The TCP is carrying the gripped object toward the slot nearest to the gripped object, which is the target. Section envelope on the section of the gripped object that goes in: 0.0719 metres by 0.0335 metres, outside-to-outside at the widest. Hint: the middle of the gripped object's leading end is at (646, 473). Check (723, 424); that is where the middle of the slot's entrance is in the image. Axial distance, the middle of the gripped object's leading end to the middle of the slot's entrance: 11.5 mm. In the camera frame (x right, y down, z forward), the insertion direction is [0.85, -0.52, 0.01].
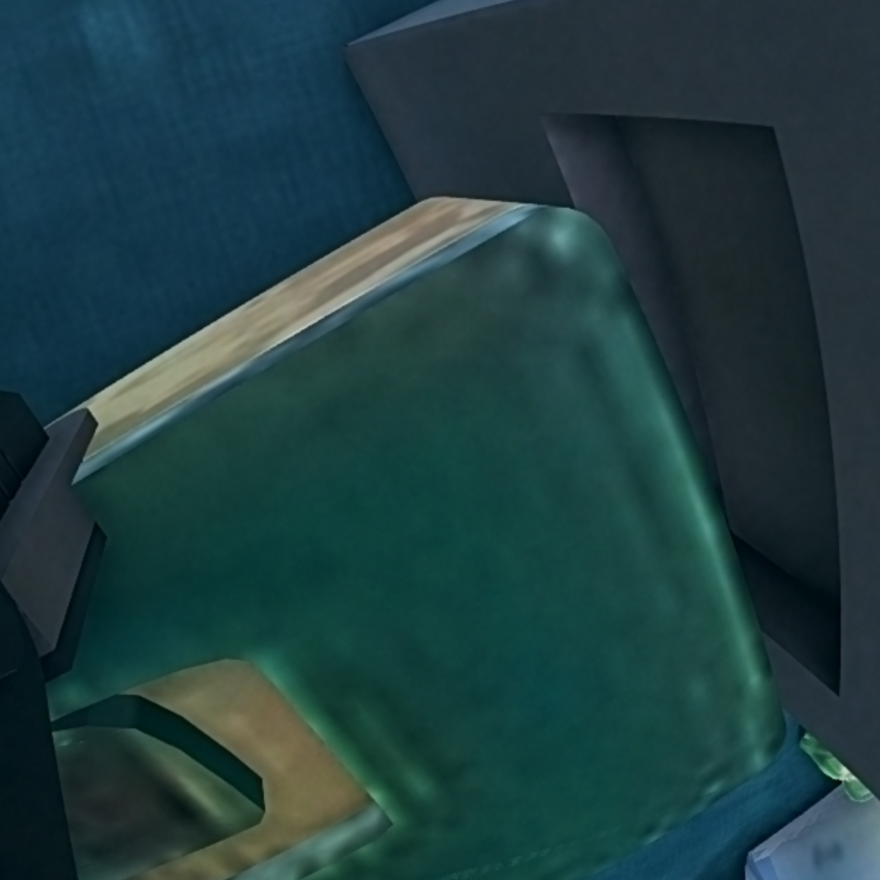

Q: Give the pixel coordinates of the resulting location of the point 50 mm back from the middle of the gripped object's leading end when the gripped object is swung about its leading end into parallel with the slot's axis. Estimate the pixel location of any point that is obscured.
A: (258, 720)
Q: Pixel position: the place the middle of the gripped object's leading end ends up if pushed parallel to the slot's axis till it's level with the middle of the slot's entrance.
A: (720, 419)
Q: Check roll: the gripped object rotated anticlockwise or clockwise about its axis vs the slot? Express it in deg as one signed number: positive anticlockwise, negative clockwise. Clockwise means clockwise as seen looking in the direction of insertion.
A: 7.7
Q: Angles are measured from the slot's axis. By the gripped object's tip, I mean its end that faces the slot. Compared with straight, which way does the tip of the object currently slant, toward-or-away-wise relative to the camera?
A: Toward the camera
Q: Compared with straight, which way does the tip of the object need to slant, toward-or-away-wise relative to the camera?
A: Away from the camera
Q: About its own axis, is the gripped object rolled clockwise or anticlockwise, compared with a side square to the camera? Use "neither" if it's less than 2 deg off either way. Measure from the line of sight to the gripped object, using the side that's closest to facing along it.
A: Clockwise
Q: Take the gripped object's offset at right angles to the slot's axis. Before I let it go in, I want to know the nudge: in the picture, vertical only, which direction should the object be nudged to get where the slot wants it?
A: Down
